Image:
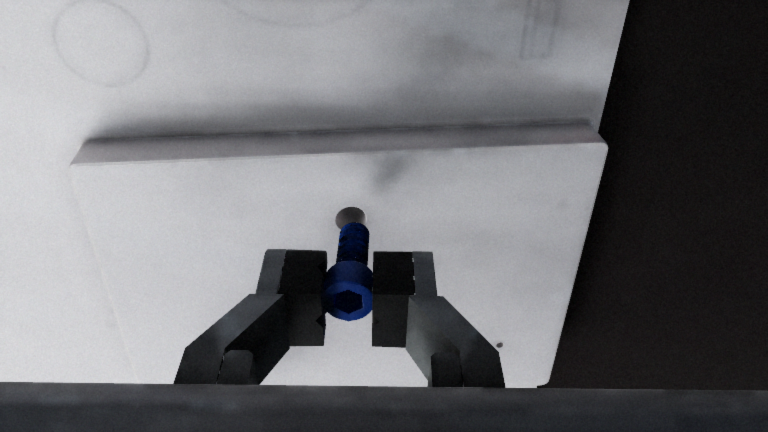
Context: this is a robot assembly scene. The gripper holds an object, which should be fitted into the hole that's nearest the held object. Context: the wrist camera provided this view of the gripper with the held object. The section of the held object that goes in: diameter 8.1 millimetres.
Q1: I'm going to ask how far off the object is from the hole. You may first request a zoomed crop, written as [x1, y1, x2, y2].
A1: [250, 160, 430, 340]
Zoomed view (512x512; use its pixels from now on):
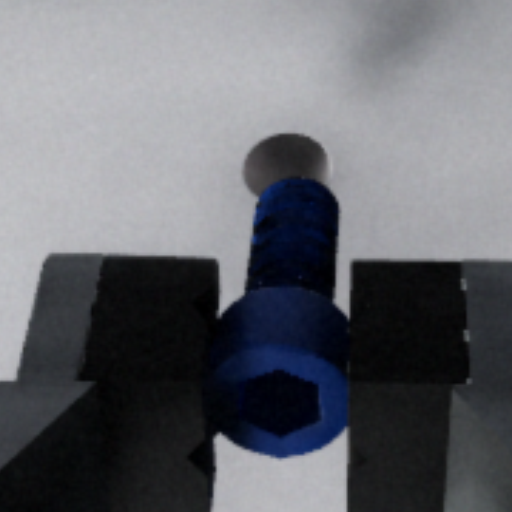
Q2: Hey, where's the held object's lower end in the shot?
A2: x=297, y=208
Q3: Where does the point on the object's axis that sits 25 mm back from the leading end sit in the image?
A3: x=281, y=377
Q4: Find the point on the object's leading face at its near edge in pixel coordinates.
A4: x=293, y=173
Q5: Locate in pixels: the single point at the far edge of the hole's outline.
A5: x=291, y=205
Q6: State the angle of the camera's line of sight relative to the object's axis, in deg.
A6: 35°
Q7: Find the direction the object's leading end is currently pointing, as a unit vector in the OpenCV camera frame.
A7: [0.01, -0.55, 0.83]
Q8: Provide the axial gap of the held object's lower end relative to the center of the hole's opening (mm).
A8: 12.0 mm
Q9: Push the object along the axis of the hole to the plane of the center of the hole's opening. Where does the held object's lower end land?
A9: x=289, y=139
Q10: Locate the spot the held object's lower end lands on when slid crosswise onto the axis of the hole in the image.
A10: x=295, y=240
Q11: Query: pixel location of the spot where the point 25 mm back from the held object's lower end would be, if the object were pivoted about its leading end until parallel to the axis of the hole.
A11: x=318, y=381
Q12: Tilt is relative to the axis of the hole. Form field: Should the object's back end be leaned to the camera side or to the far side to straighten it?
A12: The back end should be leaned 2° to the far side.
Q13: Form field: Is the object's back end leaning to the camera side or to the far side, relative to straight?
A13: The back end leans 2° to the camera side.
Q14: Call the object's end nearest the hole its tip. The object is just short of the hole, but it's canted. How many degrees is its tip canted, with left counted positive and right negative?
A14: -7°
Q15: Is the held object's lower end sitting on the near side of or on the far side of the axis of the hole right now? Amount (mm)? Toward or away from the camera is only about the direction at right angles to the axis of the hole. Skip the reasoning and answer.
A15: Near side, 3.8 mm
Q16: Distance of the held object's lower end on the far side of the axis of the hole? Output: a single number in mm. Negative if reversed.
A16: -3.8
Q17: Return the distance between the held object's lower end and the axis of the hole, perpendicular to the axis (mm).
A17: 3.9 mm
